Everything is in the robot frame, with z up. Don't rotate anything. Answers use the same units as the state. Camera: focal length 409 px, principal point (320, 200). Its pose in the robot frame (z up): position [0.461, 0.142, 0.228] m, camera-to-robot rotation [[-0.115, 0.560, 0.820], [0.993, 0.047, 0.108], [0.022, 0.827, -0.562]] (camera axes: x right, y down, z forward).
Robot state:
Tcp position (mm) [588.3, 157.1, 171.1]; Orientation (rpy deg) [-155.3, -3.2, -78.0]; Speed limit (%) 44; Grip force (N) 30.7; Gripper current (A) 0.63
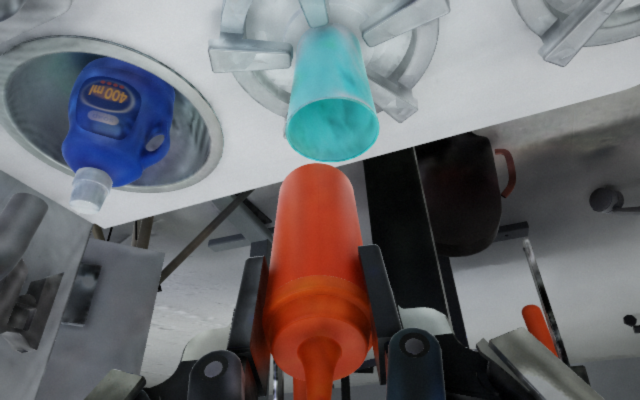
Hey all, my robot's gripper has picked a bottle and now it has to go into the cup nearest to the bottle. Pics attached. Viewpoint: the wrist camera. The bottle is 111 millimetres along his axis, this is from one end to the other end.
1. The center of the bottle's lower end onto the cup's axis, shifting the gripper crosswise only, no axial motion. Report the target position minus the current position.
[-7.4, 8.2, 0.0]

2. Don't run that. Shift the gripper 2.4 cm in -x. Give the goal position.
[564.3, 157.1, 171.1]
